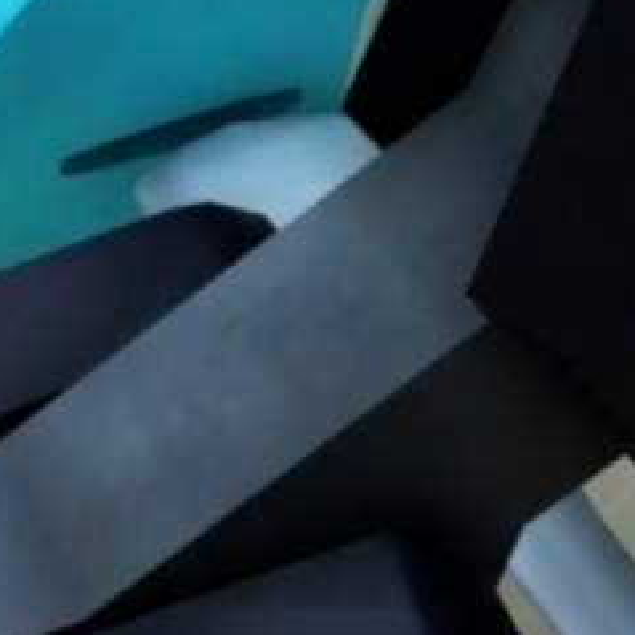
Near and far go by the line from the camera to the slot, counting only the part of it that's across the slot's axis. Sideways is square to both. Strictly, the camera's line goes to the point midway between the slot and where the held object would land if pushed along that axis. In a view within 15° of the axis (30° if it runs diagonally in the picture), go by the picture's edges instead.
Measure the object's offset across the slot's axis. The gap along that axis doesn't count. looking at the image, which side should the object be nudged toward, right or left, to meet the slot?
left
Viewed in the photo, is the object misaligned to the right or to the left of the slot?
Right
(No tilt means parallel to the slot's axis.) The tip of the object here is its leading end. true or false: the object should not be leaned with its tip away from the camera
true
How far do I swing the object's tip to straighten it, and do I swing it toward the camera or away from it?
3°, toward the camera
